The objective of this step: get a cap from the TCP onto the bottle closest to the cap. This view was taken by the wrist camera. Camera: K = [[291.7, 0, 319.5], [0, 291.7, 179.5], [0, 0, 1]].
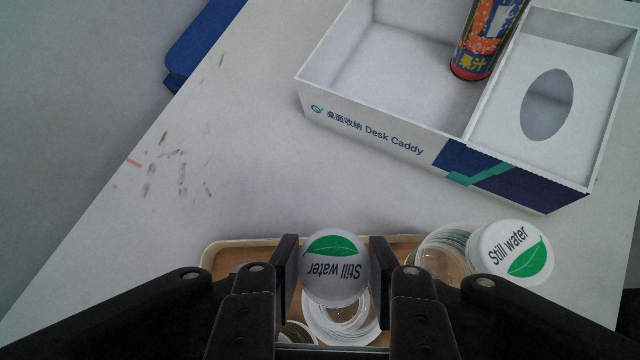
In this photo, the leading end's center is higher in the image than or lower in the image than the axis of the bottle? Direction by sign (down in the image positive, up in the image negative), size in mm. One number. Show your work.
Leading end at [333, 270], bottle at [335, 300]
Gap along the axis ≈ 4.1 mm
Pushed straight on, it lands at [334, 271]
Its miss has a component of 28.5 px up in the image
Scale that way ≈ 2.25 px/mm
Offset = 28.5 / 2.25 = 12.7 mm
So: -12.7
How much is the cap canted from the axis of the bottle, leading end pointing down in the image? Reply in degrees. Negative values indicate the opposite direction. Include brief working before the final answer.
Leading end at [333, 270]
10 mm back along its center line: [333, 265]
If it were straight, that would be at [331, 268]
The difference has a component of 3.9 px up in the image
At about 2.37 px/mm, that's 3.9 / 2.37 = 1.6 mm
Its back end leans asin(1.6 / 10) = 9° that way, so its leading end points down in the image
So: +9
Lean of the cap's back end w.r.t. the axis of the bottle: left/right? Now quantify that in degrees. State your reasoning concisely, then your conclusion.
Leading end at [333, 270]
10 mm back along its center line: [333, 265]
If it were straight, that would be at [331, 268]
The difference has a component of 2.0 px right
At about 2.27 px/mm, that's 2.0 / 2.27 = 0.9 mm
Its back end leans asin(0.9 / 10) = 5° that way, so its leading end points left
So: 5 deg right
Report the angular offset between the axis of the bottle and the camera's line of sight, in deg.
5
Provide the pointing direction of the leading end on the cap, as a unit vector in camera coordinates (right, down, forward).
[0.05, 0.52, 0.85]
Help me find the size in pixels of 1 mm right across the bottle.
2.1
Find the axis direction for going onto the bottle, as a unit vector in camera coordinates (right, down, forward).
[0.14, 0.37, 0.92]
